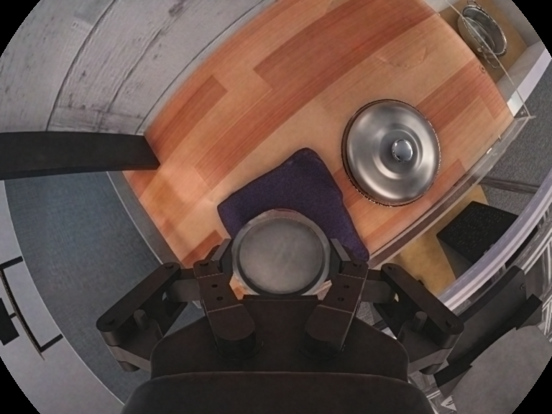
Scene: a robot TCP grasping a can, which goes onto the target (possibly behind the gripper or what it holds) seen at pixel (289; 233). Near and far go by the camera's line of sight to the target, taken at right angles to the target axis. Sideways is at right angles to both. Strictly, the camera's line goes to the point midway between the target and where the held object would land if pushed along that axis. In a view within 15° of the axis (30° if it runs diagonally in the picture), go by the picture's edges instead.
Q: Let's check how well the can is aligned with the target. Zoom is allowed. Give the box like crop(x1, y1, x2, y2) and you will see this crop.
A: crop(140, 120, 410, 390)
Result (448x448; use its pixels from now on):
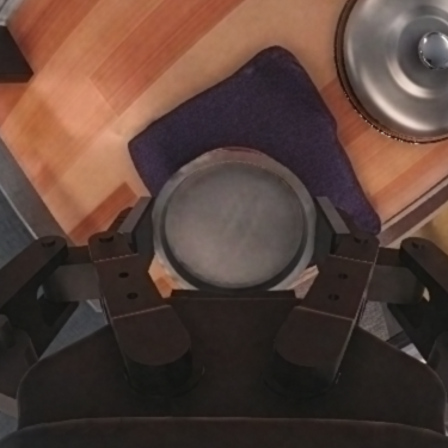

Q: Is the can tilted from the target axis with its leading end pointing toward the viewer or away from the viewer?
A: away

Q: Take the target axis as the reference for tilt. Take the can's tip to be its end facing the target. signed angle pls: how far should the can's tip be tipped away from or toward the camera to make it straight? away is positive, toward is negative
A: -7°
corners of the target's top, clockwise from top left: (117, 135), (289, 37), (385, 238), (214, 303)
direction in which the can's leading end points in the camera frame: [0.03, -0.14, 0.99]
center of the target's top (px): (248, 188)
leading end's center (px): (234, 209)
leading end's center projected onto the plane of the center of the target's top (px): (238, 202)

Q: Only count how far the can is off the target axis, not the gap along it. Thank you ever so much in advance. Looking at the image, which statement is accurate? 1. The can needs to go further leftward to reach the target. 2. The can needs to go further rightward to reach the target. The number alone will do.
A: 2

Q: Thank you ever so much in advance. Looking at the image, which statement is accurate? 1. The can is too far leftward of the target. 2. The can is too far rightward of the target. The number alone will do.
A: 1

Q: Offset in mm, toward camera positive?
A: -9.6 mm

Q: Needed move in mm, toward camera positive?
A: 9.6 mm

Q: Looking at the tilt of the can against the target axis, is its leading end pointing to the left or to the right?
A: left
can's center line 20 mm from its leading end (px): (233, 224)
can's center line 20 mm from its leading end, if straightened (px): (225, 226)
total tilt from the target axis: 11°
